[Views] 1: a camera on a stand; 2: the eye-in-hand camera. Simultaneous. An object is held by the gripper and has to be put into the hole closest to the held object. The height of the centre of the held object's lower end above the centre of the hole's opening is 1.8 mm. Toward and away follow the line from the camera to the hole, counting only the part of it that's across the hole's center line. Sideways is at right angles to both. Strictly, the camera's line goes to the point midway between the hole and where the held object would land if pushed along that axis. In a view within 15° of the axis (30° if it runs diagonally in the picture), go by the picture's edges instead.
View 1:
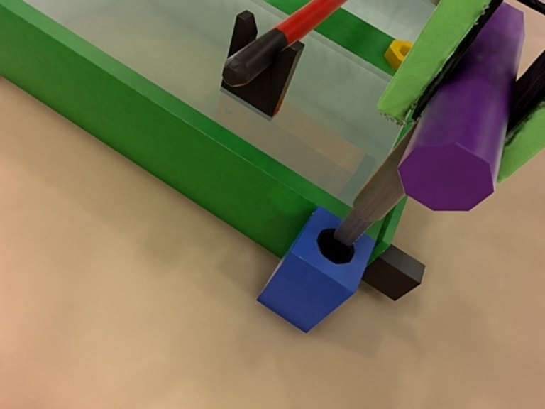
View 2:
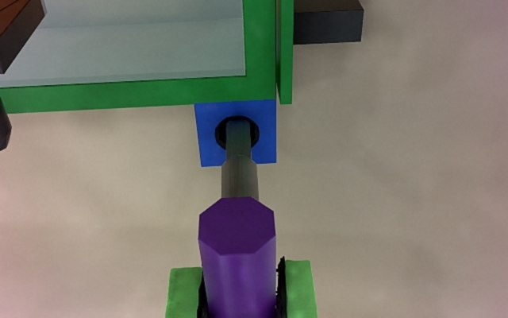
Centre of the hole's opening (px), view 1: (335, 245)
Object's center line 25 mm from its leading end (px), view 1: (372, 202)
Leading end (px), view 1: (342, 236)

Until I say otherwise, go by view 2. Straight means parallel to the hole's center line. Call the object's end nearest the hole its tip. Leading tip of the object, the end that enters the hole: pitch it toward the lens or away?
Away

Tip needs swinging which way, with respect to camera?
Away from the camera.
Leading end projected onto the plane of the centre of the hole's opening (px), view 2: (238, 123)

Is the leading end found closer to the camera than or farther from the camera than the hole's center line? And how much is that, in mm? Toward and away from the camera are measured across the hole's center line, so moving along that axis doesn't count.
4 mm closer

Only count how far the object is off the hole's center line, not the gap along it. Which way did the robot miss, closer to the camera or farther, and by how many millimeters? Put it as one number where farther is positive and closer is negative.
-4 mm
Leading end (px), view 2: (238, 126)
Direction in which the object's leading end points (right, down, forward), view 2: [-0.04, -0.66, 0.75]
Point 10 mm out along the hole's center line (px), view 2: (237, 151)
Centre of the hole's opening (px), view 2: (237, 134)

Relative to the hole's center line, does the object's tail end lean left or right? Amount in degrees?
0.5° left

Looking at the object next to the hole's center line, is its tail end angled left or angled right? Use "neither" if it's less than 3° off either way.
neither
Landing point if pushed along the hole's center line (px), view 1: (340, 238)
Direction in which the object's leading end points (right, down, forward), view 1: [-0.25, 0.53, 0.81]
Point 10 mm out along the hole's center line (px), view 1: (347, 232)
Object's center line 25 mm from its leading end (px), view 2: (239, 176)
